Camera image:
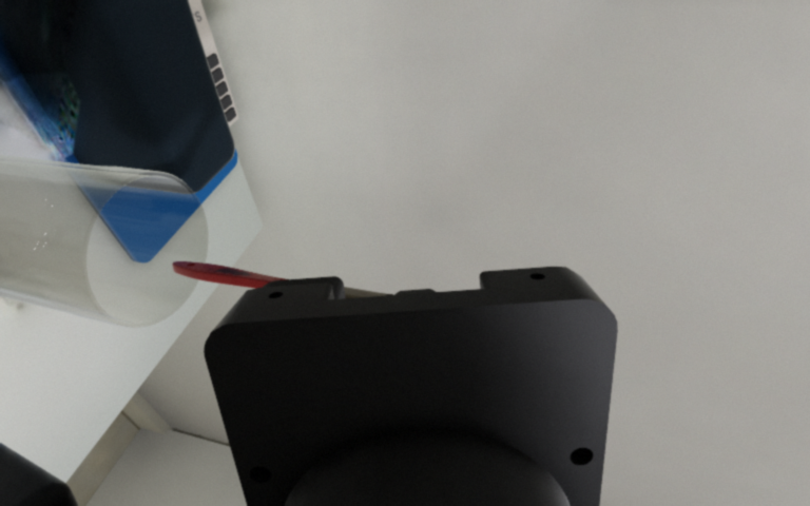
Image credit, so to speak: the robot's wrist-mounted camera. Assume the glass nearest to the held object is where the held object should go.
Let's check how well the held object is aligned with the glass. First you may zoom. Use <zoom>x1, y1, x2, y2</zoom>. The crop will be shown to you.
<zoom>0, 90, 330, 420</zoom>
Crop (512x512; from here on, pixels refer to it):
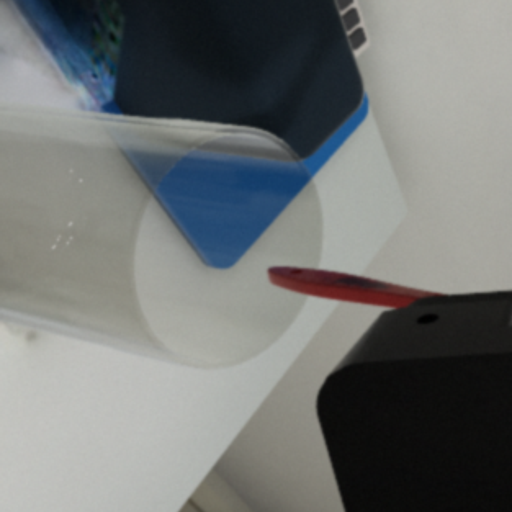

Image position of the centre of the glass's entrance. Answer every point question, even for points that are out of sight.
[242, 249]

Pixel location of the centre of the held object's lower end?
[270, 273]

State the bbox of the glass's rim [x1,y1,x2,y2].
[136, 134, 320, 363]

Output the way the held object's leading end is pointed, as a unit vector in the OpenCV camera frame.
[-0.88, -0.10, 0.46]

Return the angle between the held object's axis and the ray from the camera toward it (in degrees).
36°

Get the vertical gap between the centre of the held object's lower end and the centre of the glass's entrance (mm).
4.7 mm

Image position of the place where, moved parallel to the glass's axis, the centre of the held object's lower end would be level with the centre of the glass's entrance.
[259, 271]

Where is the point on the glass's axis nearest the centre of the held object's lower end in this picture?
[254, 251]

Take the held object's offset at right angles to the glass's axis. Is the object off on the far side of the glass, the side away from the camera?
Yes

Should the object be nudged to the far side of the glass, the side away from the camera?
No

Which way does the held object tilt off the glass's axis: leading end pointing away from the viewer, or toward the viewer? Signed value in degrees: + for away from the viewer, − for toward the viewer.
14

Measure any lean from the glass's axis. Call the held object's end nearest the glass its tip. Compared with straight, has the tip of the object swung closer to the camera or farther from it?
farther
